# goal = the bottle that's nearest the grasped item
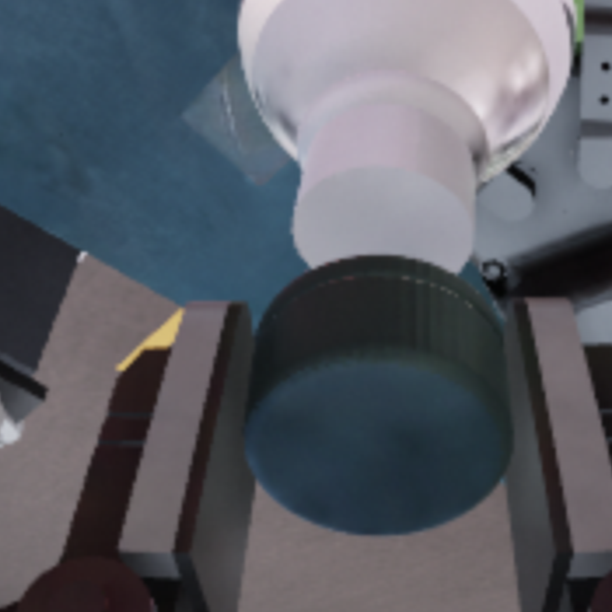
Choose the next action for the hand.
Swing the grasped item's rear end 3° left and 13° to the far side, pivoting on its leading end. Shift the grasped item 1.4 mm left and 3.7 mm to the far side. Then push it straight on.
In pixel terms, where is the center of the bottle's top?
[382, 236]
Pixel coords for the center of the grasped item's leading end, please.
[379, 356]
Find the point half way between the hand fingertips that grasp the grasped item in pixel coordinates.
[378, 394]
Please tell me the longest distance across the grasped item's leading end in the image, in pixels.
250
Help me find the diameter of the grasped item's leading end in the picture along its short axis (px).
193
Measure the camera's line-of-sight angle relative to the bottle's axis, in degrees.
45
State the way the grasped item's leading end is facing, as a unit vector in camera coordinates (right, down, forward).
[0.01, -0.64, 0.77]
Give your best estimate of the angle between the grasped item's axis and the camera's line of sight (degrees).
40
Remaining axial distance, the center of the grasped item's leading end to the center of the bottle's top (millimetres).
25.0 mm
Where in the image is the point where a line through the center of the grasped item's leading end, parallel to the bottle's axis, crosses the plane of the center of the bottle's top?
[393, 219]
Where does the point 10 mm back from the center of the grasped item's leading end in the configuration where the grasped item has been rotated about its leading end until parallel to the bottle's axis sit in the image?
[373, 422]
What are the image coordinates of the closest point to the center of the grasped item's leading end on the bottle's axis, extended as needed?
[367, 373]
